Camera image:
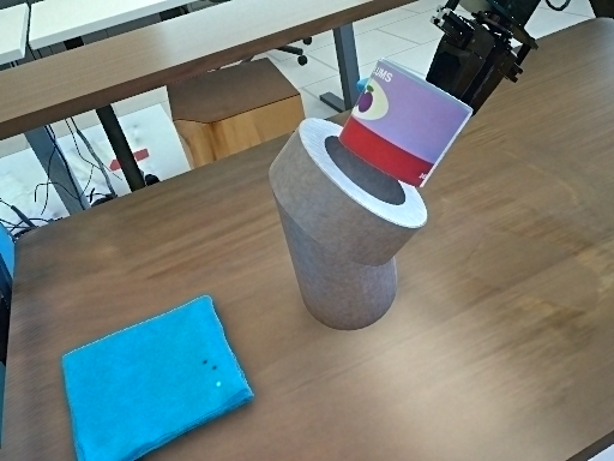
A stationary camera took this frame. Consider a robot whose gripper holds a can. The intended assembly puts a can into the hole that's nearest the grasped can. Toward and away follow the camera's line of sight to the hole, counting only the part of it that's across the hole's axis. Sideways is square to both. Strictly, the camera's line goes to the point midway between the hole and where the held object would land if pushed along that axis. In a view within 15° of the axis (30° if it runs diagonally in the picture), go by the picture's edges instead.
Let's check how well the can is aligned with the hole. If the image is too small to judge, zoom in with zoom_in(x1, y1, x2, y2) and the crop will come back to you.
zoom_in(270, 70, 460, 260)
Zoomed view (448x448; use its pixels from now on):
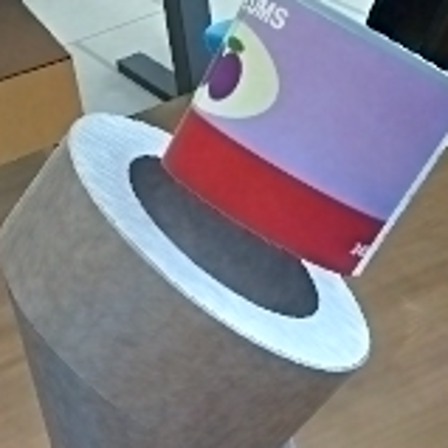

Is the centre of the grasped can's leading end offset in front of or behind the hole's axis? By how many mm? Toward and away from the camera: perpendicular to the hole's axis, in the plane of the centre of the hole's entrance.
Unclear from this view: probably between 3.0 mm behind and 14.0 mm behind. A closer look or another angle would help.

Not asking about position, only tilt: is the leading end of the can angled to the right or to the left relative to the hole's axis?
right

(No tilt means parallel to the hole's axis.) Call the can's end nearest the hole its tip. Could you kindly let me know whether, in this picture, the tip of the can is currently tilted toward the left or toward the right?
The tip is tilted toward the right.

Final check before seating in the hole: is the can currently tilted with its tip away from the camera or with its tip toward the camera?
It is tilted with its tip 9° toward the camera.

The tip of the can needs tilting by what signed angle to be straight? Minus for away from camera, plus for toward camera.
-9°

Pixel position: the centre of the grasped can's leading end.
[259, 216]

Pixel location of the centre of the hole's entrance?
[225, 234]

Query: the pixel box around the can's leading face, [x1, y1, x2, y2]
[159, 158, 358, 277]

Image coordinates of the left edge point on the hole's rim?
[134, 158]

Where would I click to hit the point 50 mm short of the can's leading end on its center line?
[357, 53]

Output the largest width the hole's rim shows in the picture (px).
238 px

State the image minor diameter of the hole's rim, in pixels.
79 px

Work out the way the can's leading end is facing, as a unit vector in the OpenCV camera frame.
[-0.47, 0.82, 0.32]

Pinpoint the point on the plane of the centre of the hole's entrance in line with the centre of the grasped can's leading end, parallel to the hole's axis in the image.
[241, 238]
